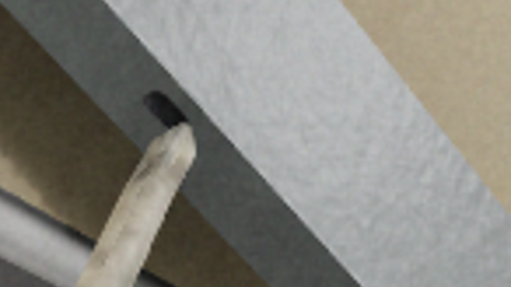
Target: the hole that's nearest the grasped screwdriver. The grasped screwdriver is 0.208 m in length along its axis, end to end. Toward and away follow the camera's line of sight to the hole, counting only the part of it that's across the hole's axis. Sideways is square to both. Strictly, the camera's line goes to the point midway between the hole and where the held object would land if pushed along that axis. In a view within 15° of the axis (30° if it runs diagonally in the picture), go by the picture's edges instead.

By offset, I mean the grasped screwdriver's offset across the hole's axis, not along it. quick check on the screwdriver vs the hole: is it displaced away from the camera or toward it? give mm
toward the camera, 8.7 mm

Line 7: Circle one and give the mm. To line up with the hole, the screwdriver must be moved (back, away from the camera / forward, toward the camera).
Back, away from the camera, 8.7 mm

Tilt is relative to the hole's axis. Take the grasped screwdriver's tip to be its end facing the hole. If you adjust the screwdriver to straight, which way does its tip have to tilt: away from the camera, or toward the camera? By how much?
Toward the camera, 22 degrees

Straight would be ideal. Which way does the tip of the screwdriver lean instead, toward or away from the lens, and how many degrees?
Away from the lens, 22°

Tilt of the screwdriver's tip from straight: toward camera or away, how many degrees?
Away, 22°

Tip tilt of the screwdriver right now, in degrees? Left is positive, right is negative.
+9°

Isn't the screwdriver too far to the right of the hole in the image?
Yes
